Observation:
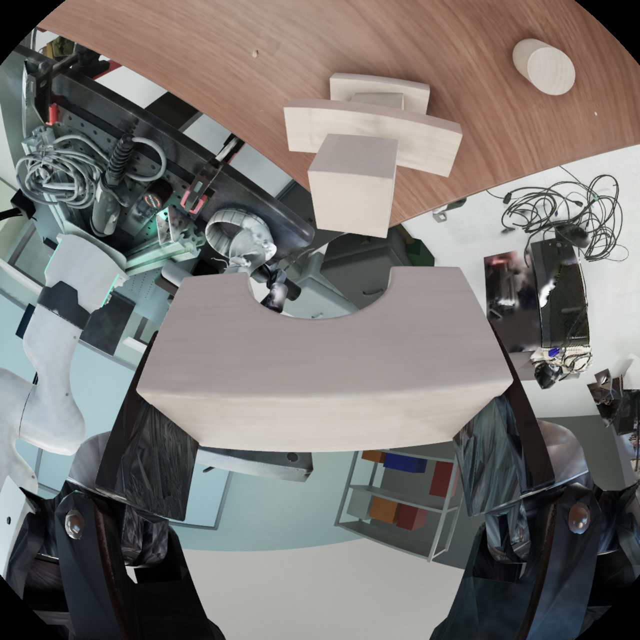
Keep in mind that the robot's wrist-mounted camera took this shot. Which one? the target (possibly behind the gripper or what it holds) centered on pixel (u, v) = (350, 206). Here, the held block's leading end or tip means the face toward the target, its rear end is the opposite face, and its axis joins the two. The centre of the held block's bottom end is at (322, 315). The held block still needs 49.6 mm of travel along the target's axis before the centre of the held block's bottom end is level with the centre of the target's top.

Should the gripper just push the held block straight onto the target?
Not yet. Tilt the held block's rear end 12.0° to the left and 19.7° further from the camera, pivoting on its leading end. Move the held block 0.0011 m to the left and 0.0113 m further from the camera. Then guide it straight on.

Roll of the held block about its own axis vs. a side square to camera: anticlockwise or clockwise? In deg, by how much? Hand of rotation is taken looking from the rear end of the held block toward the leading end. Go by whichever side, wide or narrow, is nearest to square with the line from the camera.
1.9° anticlockwise

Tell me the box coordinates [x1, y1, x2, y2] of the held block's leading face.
[182, 265, 461, 352]

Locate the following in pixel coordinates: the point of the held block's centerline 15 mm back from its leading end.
(323, 369)

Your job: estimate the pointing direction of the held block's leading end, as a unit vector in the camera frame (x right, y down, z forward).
[0.00, -0.75, 0.66]

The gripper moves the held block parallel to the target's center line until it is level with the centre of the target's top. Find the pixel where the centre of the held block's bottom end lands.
(359, 185)

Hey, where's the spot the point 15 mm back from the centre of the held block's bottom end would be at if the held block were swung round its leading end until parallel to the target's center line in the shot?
(305, 375)

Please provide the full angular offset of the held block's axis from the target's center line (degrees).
23.0
